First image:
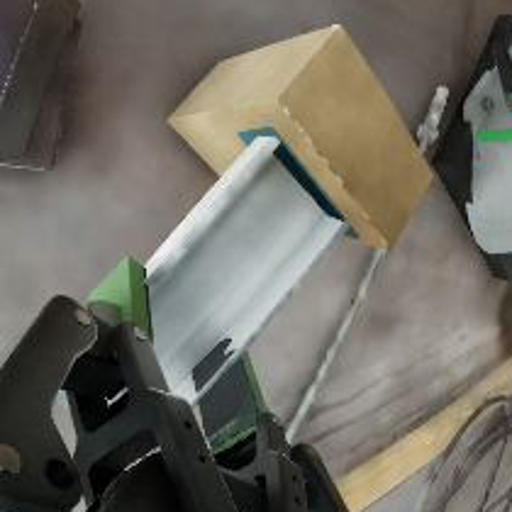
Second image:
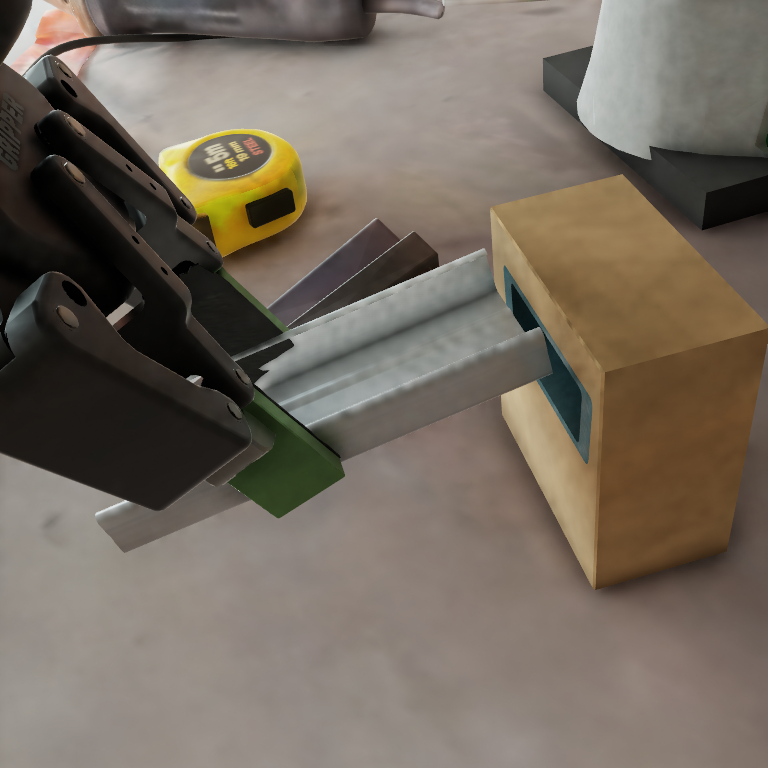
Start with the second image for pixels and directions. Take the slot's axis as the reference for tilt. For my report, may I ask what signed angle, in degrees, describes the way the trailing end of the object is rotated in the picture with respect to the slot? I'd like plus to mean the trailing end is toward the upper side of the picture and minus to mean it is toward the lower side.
-8°

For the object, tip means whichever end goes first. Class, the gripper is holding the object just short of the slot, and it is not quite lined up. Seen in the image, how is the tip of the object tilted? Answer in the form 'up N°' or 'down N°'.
up 8°

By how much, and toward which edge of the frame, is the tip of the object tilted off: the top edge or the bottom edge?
8° toward the top edge

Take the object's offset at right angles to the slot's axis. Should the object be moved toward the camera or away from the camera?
away from the camera

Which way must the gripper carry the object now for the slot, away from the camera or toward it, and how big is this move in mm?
Away from the camera, 2.5 mm.

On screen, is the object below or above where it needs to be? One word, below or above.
above

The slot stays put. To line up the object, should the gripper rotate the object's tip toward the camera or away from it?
Rotate the tip 6° away from the camera.

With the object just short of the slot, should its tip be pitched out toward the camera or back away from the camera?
Back away from the camera
